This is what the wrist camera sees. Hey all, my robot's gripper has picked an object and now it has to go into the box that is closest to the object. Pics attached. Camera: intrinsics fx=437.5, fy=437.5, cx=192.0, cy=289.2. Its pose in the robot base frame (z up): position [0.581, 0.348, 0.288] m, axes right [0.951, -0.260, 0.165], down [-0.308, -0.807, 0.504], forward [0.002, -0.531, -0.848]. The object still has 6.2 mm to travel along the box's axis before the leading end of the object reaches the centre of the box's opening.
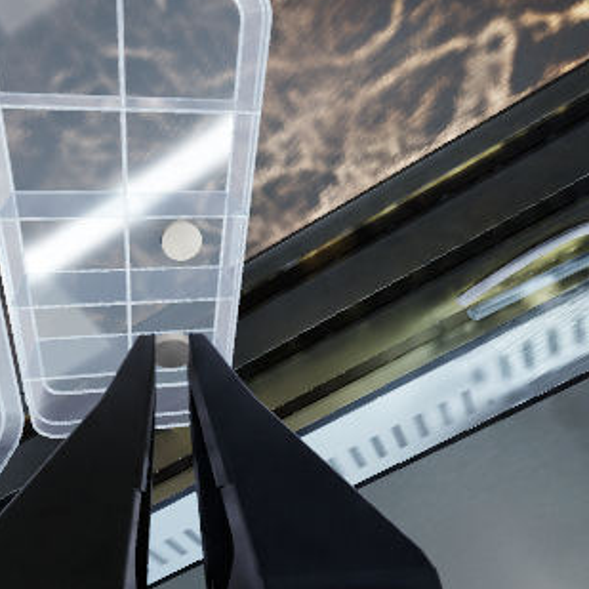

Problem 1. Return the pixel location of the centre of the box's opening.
(183, 336)
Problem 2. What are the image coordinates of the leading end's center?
(171, 343)
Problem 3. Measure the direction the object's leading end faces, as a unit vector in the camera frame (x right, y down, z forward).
[-0.08, -0.67, 0.73]
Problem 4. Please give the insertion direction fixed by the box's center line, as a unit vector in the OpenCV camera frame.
[-0.16, -0.50, 0.85]
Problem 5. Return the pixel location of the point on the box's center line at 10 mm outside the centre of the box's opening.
(188, 358)
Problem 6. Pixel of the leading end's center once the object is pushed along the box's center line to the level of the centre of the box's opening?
(168, 330)
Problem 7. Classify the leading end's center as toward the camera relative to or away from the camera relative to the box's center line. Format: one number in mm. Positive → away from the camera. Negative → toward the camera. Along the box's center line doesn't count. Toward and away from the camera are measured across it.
-3.1
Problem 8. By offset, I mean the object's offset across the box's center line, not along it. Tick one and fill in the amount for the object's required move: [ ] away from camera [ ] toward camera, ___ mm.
Away from camera, 3.1 mm
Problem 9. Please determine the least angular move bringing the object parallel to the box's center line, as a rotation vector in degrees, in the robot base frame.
[-10, 8, 0]
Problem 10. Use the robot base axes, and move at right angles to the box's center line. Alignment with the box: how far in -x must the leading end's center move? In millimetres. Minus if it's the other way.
-3.4
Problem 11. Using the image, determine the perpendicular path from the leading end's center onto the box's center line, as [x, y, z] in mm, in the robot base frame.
[3.4, -3.5, 0.0]
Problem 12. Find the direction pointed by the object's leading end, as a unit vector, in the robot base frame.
[0.14, 0.17, -0.98]
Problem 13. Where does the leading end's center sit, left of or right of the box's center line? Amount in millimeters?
left, 3.8 mm
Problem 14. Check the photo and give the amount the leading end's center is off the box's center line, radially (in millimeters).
4.9 mm
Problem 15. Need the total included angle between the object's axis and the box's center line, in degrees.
13 deg
